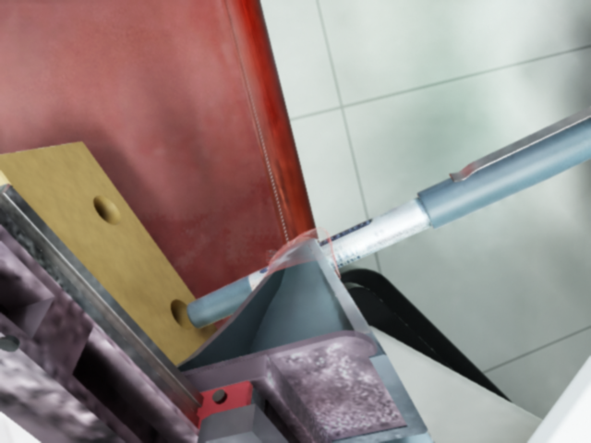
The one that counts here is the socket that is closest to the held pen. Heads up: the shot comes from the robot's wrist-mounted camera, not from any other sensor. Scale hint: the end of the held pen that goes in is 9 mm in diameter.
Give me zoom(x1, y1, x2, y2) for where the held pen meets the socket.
zoom(150, 270, 260, 380)
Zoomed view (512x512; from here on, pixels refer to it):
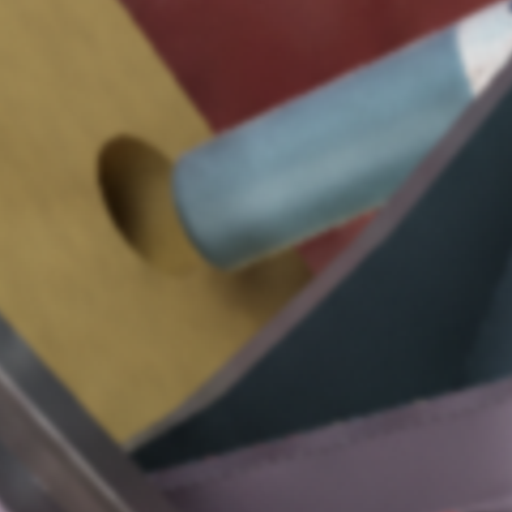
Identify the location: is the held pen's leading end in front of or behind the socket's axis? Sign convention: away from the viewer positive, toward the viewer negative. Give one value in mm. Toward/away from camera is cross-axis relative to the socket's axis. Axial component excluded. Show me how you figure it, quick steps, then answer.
Leading end at (199, 215), socket at (153, 205)
Gap along the axis ≈ 4.5 mm
Pushed straight in, it lands at (150, 247)
Its miss has a component of 25.4 px toward the viewer
Scale that way ≈ 7.74 px/mm
Offset = 25.4 / 7.74 = 3.3 mm
=> -3.3
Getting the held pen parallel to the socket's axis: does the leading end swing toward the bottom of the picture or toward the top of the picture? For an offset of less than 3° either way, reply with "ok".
down
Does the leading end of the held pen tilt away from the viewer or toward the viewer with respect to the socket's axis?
toward
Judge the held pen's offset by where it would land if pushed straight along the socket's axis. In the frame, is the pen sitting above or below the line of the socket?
Below
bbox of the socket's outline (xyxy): [97, 134, 208, 277]
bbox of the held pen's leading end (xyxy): [164, 155, 233, 276]
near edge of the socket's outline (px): (117, 228)
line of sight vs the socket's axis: 59°
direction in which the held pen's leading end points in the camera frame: [-0.89, 0.42, 0.17]
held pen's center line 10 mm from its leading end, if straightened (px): (312, 141)
